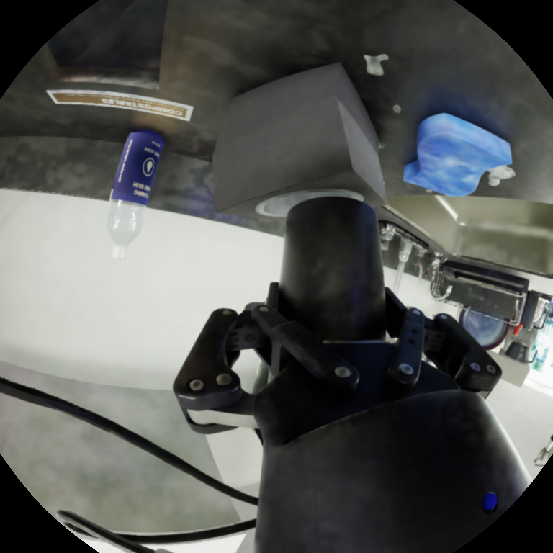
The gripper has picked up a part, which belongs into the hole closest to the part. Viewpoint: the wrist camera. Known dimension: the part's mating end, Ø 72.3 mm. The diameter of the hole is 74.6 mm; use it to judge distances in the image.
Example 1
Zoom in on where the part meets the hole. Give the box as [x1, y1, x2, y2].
[230, 150, 460, 380]
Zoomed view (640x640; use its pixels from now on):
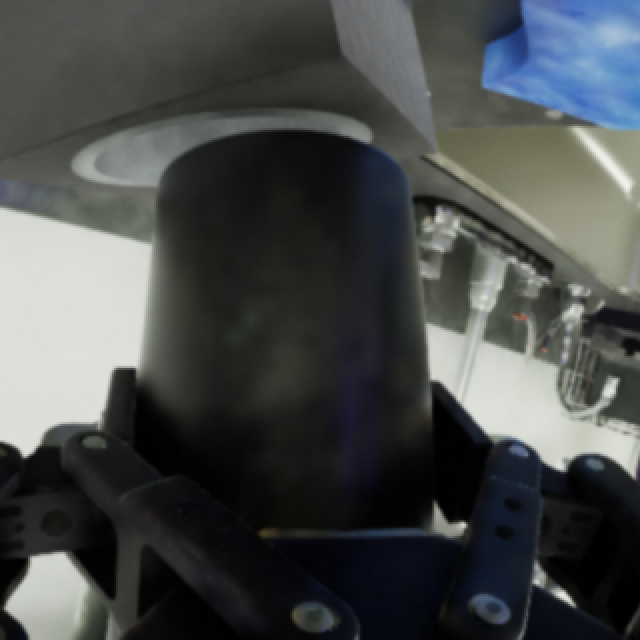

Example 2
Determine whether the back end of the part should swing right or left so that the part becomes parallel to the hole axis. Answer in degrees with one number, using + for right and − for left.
6

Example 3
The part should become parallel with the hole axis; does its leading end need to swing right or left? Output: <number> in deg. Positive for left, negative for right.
6

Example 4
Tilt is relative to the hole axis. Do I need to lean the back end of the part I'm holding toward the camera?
No.

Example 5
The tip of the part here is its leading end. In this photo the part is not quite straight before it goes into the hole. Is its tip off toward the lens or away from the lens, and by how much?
Away from the lens, 14°

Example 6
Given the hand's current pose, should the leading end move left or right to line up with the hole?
Left

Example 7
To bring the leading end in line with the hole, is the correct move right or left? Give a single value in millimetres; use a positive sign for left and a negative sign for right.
16.3

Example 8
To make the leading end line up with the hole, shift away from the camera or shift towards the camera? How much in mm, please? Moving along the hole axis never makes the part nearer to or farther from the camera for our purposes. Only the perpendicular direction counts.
Unclear from this view: somewhere between 2.0 mm away and 13.0 mm away. A closer look or another angle would help.
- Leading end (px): (283, 184)
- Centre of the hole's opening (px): (222, 155)
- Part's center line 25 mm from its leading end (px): (284, 271)
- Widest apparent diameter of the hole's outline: 257 px
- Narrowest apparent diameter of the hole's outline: 60 px
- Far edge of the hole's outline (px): (230, 178)
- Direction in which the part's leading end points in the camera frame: [0.05, -0.99, 0.14]
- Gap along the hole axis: 11.8 mm
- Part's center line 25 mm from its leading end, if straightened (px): (293, 274)
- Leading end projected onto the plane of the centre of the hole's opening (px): (278, 143)
